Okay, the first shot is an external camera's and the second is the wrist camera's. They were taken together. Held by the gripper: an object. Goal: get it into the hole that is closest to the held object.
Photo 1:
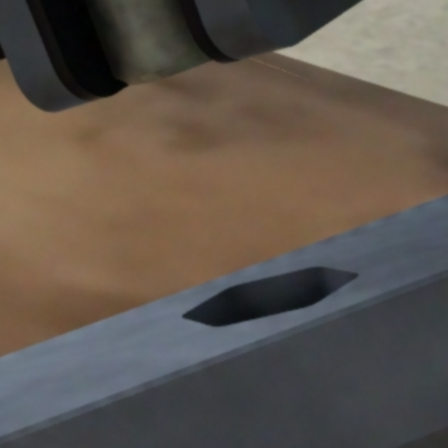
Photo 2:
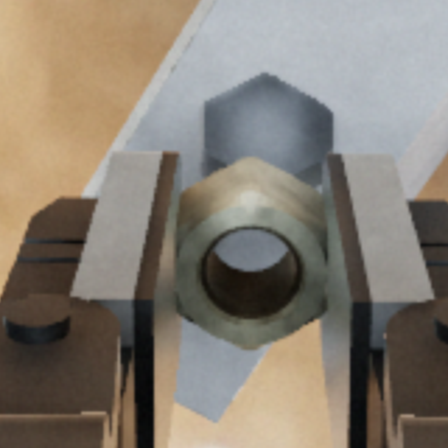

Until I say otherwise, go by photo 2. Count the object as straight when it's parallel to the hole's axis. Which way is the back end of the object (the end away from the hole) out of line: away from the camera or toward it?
Toward it
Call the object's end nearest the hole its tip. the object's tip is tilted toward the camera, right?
no
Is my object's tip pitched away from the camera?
Yes.
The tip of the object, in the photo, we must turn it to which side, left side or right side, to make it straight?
right
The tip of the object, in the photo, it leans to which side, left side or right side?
left
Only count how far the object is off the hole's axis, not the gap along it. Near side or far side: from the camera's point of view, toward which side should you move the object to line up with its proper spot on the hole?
Far side
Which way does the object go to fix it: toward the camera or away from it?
Away from the camera, 1.6 mm.
